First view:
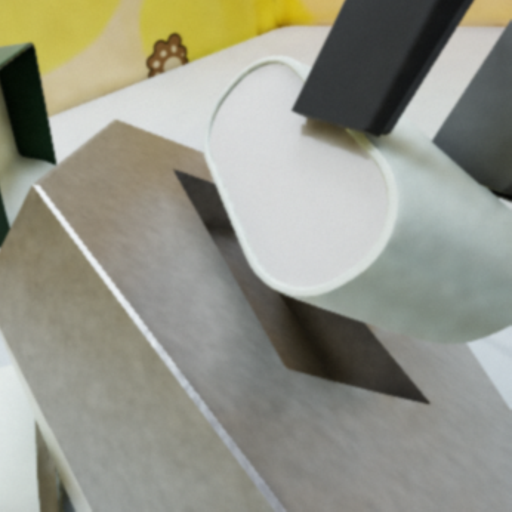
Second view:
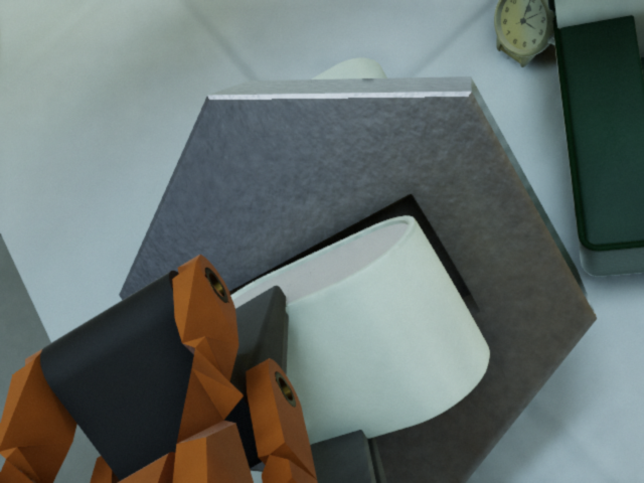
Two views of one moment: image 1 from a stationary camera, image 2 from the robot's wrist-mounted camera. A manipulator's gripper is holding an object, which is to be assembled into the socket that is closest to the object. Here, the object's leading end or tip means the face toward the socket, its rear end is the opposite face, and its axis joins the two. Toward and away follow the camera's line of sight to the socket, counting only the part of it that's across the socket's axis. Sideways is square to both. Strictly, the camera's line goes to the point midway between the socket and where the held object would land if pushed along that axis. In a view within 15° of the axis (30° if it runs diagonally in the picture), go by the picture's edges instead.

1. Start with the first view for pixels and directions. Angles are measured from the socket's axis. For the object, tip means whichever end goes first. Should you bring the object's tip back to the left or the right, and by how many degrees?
The right, 7°
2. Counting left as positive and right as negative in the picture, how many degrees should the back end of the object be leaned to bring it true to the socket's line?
7°
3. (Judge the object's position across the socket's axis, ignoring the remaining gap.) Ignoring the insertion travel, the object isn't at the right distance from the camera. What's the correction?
Bring it closer to the camera.
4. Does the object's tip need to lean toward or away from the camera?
It needs to lean toward the camera.
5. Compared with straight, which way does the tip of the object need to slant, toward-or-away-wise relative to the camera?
Toward the camera
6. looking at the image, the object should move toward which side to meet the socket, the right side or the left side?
the right side
